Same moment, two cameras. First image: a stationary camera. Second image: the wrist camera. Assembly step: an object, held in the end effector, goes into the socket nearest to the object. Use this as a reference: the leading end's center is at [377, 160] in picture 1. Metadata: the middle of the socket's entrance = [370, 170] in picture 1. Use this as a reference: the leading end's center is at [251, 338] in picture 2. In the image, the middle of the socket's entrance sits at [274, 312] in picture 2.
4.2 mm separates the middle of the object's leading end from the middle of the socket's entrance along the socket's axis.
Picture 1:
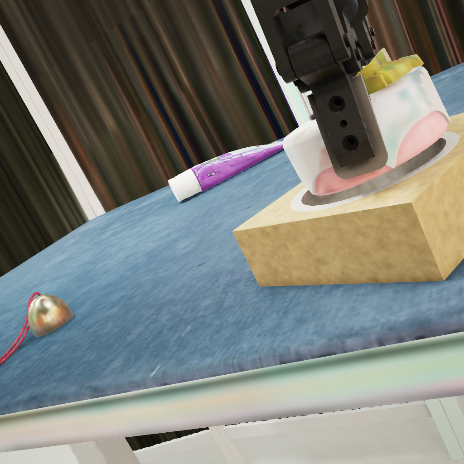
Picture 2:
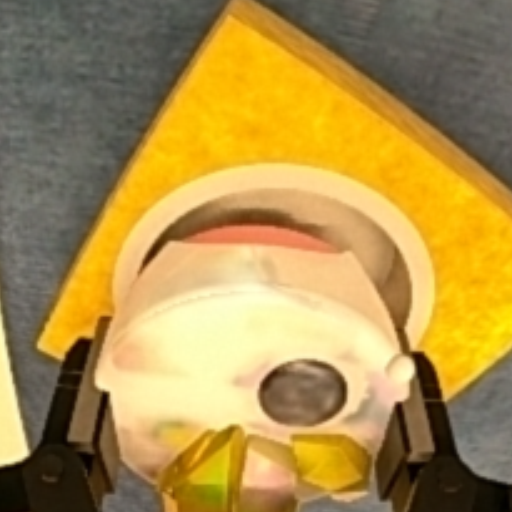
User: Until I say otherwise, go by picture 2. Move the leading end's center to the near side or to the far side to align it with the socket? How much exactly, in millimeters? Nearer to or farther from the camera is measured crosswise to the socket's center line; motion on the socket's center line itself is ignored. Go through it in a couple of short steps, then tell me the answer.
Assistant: Picture 2: leading end at [251, 338], socket at [274, 312]
Picture 1: leading end at [377, 160], socket at [370, 170]
Let g be the gap along the axis, d the offset away from picture 2's camera, and s the offset to the right in picture 2
s ≈ -5.7 mm
In picture 2 it looks 6.7 mm out along the axis: 0.66 g + 0.75 d + 0.02 s = 6.7
In picture 1 it looks 2.7 mm out along the axis: 0.98 g - 0.02 d + 0.22 s = 2.7
Solving: g = 4.1 mm, d = 5.4 mm
Final answer: 5.4 mm to the near side
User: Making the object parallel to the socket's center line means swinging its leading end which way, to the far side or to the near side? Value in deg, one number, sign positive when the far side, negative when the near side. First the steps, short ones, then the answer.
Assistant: If it were straight, the object would be seen about 44° from end-on
It's seen about 40° from end-on
Its back end leans 44 - 40 = 4° to the near side, so its leading end points to the far side
Final answer: -4
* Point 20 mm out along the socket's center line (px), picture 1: [354, 132]
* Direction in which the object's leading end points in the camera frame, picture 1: [0.49, 0.86, 0.17]
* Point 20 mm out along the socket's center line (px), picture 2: [274, 369]
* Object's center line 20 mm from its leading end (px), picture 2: [251, 394]
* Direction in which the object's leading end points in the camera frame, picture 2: [-0.03, -0.55, 0.83]
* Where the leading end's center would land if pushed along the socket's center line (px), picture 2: [251, 327]
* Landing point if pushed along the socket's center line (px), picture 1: [381, 169]
